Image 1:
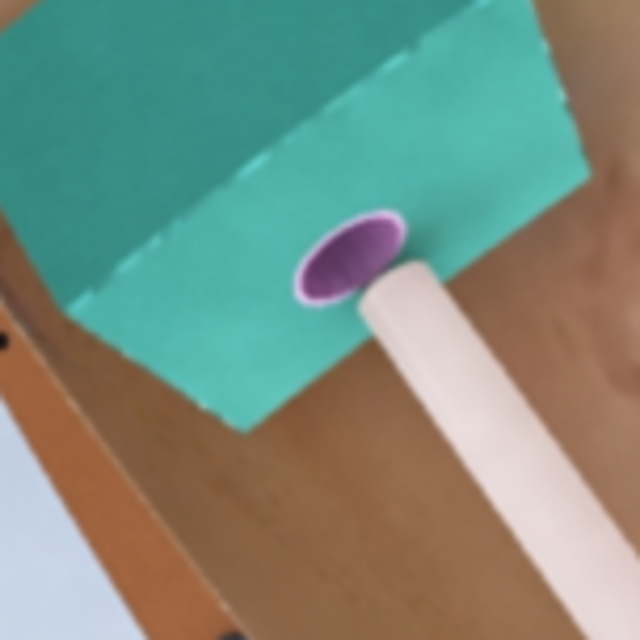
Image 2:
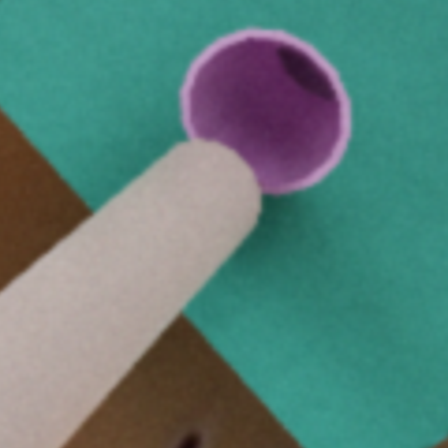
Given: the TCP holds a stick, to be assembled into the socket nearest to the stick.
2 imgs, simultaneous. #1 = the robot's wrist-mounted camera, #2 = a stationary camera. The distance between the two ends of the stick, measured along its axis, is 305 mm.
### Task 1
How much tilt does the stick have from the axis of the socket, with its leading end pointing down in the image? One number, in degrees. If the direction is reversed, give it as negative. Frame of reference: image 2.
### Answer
1
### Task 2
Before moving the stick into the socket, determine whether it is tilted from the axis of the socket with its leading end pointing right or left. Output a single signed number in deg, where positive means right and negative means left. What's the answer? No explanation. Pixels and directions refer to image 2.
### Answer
0
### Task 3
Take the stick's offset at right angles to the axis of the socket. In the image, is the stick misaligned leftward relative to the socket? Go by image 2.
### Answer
Yes
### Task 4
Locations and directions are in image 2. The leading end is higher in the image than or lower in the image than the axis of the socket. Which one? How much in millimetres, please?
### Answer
Lower, 8.0 mm
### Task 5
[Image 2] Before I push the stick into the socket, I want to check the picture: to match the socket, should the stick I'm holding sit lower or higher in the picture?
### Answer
higher
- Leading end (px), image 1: x=393, y=288
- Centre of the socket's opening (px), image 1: x=350, y=259
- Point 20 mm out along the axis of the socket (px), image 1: x=436, y=376
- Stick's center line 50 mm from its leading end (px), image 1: x=611, y=591
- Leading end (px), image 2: x=208, y=191
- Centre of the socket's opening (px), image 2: x=263, y=112
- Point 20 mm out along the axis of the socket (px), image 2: x=183, y=190
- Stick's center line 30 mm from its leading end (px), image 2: x=66, y=334
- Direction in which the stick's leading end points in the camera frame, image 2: [0.47, -0.20, 0.86]
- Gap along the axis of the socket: 2.7 mm
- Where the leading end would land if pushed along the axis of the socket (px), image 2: x=218, y=181
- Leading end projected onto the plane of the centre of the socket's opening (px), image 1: x=382, y=273
